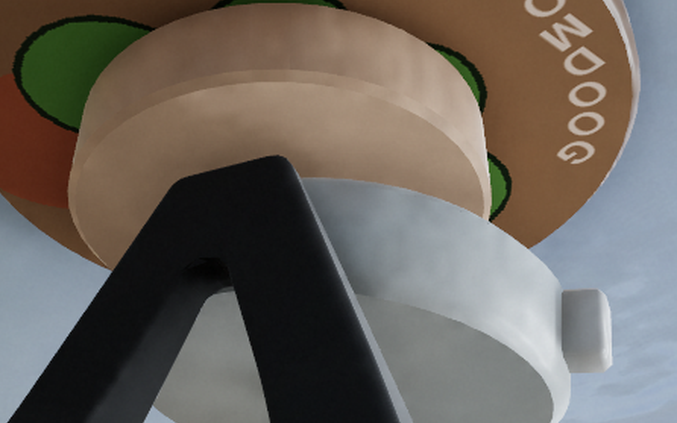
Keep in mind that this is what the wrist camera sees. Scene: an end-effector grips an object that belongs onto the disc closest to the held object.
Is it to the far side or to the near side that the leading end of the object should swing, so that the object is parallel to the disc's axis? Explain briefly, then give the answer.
Leading end at (353, 288)
10 mm back along its center line: (343, 358)
If it were straight, that would be at (354, 357)
The difference has a component of 2.3 px to the far side
At about 3.92 px/mm, that's 2.3 / 3.92 = 0.6 mm
Its back end leans asin(0.6 / 10) = 3° that way, so its leading end points to the near side
Answer: far side

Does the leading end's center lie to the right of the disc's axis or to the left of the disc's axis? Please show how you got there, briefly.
Leading end at (353, 288), disc at (282, 218)
Gap along the axis ≈ 8.7 mm
Pushed straight on, it lands at (352, 234)
Its miss has a component of 70.1 px right
Scale that way ≈ 7.31 px/mm
Offset = 70.1 / 7.31 = 9.6 mm
Answer: right

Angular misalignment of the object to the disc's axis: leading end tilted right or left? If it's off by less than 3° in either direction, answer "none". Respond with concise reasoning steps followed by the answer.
Leading end at (353, 288)
10 mm back along its center line: (343, 358)
If it were straight, that would be at (354, 357)
The difference has a component of 11.0 px left
At about 7.9 px/mm, that's 11.0 / 7.9 = 1.4 mm
Its back end leans asin(1.4 / 10) = 8° that way, so its leading end points right
Answer: right

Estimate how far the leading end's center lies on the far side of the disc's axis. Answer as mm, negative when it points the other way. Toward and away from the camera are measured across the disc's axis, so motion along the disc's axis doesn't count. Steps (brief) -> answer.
Leading end at (353, 288), disc at (282, 218)
Gap along the axis ≈ 8.7 mm
Pushed straight on, it lands at (352, 234)
Its miss has a component of 15.3 px to the far side
Scale that way ≈ 4.25 px/mm
Offset = 15.3 / 4.25 = 3.6 mm
Answer: 3.6

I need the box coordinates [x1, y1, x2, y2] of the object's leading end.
[153, 170, 556, 378]

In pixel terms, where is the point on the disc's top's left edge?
(67, 218)

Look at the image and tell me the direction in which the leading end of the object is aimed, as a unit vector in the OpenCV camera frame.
[0.10, -0.74, 0.66]
